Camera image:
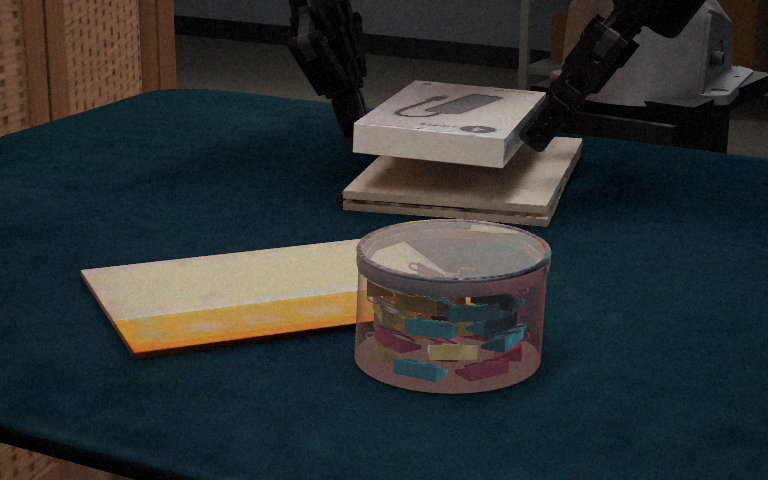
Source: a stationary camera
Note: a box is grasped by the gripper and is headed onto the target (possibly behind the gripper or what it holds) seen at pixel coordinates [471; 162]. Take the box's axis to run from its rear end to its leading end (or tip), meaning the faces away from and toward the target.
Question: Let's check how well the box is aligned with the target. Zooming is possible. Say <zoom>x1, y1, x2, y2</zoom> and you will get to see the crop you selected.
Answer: <zoom>280, 0, 740, 460</zoom>
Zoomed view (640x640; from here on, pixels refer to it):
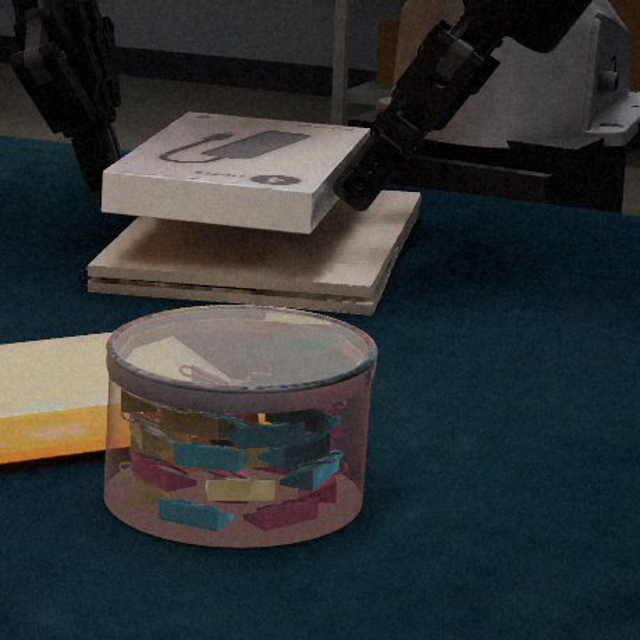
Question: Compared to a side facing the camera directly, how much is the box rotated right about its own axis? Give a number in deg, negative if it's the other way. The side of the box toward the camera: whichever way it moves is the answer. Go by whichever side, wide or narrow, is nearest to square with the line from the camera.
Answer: -11
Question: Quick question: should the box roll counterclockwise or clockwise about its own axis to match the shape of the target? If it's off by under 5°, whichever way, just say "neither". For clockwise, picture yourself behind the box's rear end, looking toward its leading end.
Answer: neither
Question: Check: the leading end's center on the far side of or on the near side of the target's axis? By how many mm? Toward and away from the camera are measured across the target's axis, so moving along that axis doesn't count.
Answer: Hard to tell from this view: somewhere between 11 mm to the near side and 2 mm to the far side. A closer look or another angle would help.
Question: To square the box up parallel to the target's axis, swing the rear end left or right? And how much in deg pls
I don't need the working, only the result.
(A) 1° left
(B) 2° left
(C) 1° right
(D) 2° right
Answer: B
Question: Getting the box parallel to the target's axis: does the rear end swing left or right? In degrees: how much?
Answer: Left, 2°
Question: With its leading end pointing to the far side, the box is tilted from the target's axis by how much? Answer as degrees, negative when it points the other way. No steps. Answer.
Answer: -1
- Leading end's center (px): (243, 186)
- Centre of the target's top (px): (266, 226)
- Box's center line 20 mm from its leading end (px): (245, 150)
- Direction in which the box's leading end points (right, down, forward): [-0.05, 0.96, 0.29]
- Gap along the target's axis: 25 mm
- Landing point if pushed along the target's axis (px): (242, 229)
